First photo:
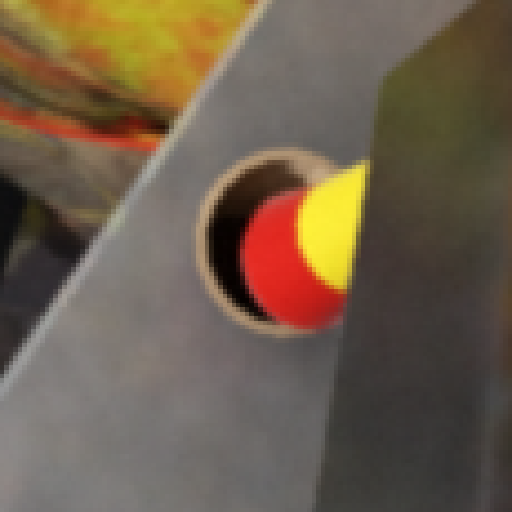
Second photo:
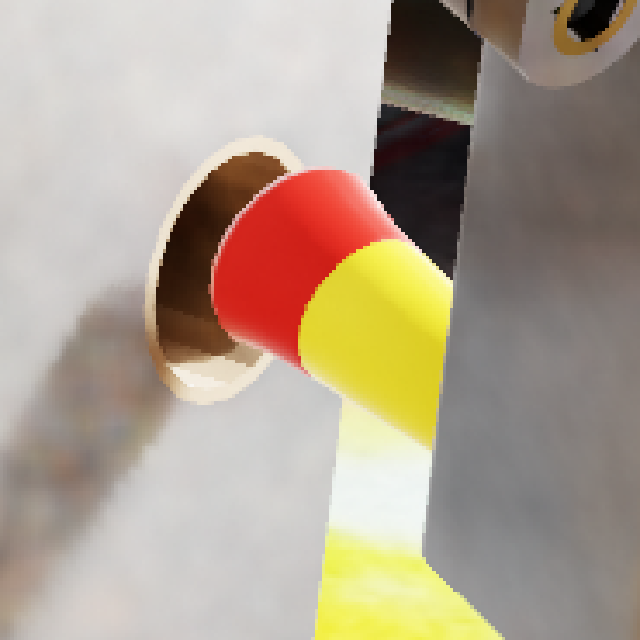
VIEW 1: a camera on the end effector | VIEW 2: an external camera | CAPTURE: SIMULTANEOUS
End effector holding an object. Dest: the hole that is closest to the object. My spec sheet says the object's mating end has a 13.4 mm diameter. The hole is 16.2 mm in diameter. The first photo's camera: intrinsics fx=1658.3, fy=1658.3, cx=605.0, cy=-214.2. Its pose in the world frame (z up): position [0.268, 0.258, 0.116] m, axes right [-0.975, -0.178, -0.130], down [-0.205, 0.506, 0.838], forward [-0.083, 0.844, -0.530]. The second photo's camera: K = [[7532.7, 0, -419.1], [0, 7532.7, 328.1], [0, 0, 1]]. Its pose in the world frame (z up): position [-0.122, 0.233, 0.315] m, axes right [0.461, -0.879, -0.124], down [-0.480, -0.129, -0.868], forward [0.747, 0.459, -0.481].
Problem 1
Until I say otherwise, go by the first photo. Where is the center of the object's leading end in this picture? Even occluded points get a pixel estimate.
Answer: (295, 266)
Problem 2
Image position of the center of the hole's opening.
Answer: (288, 240)
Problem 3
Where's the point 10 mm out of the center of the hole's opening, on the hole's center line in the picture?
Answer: (316, 217)
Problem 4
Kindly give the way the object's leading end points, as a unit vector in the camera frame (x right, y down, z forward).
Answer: [-0.64, 0.49, 0.59]
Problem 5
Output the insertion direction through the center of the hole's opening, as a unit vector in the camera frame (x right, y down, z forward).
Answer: [-0.42, 0.44, 0.80]
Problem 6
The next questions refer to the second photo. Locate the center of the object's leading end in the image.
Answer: (277, 243)
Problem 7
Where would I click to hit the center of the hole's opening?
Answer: (231, 270)
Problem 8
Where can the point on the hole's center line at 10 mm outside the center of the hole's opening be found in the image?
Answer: (350, 307)
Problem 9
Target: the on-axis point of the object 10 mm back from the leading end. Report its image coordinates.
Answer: (372, 318)
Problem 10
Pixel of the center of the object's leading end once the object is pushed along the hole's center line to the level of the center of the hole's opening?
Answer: (223, 227)
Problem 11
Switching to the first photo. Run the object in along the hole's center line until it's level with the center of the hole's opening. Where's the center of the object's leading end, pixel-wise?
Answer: (283, 275)
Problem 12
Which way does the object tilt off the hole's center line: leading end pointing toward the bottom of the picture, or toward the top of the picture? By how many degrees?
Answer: Down, 8 degrees
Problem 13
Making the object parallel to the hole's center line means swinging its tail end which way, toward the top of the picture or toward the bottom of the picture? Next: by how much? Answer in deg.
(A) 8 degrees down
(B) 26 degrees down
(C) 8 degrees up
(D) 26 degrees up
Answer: A
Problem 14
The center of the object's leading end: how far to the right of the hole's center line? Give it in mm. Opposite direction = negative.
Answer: -0.2
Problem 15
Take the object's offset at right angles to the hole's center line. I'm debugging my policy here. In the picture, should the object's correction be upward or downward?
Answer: Upward
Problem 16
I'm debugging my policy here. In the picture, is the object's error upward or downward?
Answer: Downward
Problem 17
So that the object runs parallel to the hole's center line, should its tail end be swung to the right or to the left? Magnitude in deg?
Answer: Left, 16 degrees
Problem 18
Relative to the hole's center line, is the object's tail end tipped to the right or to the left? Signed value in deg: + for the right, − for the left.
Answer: 16
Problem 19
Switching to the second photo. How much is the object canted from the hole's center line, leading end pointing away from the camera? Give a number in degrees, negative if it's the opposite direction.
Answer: 6
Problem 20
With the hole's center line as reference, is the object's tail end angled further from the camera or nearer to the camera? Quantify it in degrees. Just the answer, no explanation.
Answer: Nearer, 6 degrees
